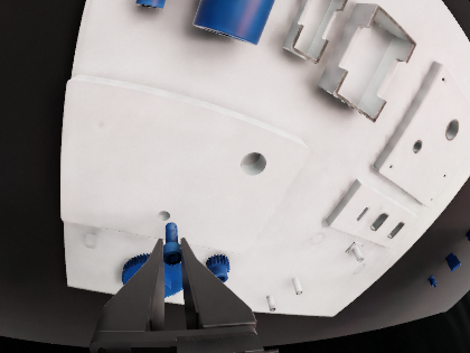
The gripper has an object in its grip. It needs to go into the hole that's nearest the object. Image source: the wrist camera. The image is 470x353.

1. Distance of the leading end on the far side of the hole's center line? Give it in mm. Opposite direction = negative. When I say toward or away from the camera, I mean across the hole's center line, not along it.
-2.0

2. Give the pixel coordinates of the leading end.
[171, 226]

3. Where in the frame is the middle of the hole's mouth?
[163, 216]

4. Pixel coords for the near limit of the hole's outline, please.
[163, 211]

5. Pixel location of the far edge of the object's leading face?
[171, 231]

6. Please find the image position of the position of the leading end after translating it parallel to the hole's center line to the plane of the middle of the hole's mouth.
[171, 214]

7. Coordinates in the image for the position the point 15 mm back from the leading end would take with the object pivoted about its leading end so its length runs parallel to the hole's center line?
[171, 242]
